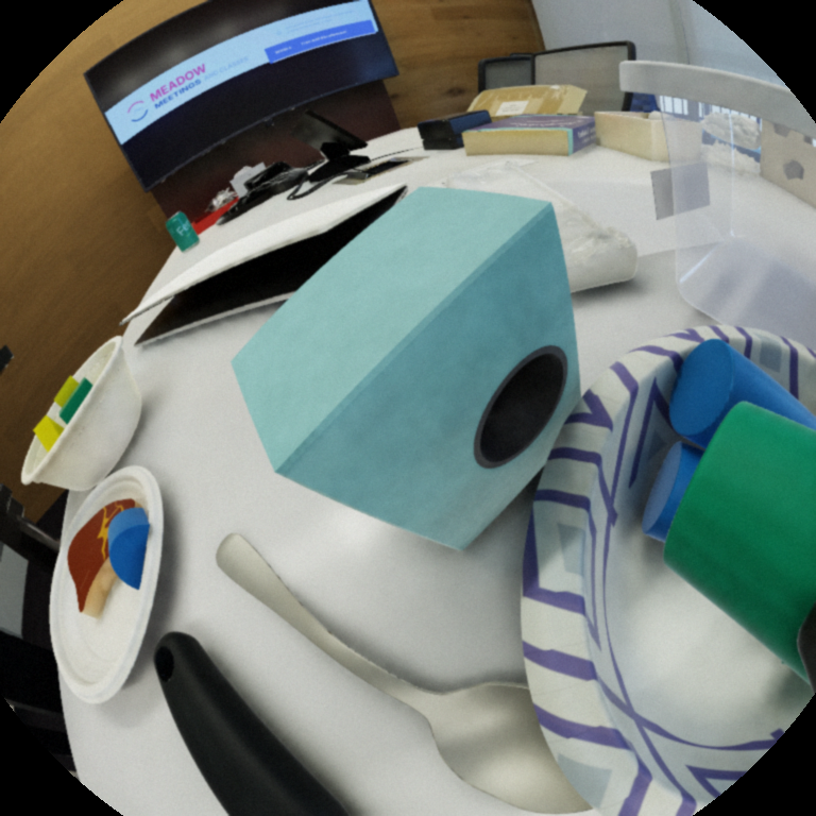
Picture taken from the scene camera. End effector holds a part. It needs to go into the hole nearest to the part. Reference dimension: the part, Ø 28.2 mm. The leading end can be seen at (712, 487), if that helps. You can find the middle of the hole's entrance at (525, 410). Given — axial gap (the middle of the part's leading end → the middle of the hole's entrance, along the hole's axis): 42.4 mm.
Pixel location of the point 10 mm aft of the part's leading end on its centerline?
(761, 516)
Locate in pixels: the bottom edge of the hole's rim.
(491, 462)
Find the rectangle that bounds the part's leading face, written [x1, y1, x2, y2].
[661, 399, 748, 564]
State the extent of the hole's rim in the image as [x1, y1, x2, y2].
[480, 353, 563, 461]
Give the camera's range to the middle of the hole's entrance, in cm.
8.1 cm
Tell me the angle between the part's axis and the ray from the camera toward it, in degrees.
76.2
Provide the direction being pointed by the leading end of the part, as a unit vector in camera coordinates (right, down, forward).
[-0.32, -0.31, 0.90]
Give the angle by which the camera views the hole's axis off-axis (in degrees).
65.2
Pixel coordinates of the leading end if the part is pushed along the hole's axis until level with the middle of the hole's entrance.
(525, 360)
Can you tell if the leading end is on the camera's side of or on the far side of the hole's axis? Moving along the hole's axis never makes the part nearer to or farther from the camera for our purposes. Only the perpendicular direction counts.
camera's side
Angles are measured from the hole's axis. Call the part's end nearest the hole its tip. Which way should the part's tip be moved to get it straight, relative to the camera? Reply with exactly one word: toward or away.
toward
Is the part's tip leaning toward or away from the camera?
It's leaning away from the camera.
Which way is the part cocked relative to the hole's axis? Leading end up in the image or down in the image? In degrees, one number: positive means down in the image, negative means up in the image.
5.9
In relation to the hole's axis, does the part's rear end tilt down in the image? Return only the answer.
no
